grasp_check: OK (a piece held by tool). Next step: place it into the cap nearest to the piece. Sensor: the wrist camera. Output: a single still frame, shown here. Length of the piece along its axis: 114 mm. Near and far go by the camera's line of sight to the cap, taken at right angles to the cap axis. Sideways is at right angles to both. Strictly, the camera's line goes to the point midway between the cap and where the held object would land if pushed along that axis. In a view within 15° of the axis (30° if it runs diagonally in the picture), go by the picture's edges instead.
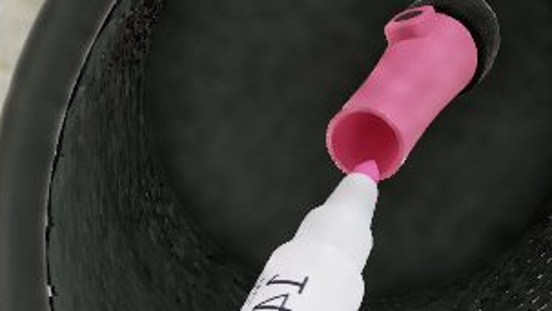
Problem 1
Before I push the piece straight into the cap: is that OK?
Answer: No. Swing the piece's back end 6 deg to the left and 4 deg toward the viewer, pivoting on its leading end. Move the piece 2.1 mm to the left. Then push it straight in.

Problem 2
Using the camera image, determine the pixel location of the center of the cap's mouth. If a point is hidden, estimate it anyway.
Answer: (365, 144)

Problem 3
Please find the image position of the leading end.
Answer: (372, 162)

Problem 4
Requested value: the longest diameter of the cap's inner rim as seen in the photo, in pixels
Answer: 71 px

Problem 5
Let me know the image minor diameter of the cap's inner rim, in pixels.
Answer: 61 px

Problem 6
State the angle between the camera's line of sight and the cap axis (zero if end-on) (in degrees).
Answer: 30 deg

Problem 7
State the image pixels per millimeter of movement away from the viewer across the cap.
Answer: 6.6

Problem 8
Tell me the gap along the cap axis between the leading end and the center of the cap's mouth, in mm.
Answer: 2.9 mm

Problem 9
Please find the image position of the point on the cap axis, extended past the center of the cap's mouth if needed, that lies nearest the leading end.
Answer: (357, 153)

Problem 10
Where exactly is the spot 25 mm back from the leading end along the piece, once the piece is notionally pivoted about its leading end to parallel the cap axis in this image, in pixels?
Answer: (301, 260)

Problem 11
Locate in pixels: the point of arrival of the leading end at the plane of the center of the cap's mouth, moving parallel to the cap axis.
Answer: (379, 152)

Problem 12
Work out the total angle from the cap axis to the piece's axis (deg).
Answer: 7 deg
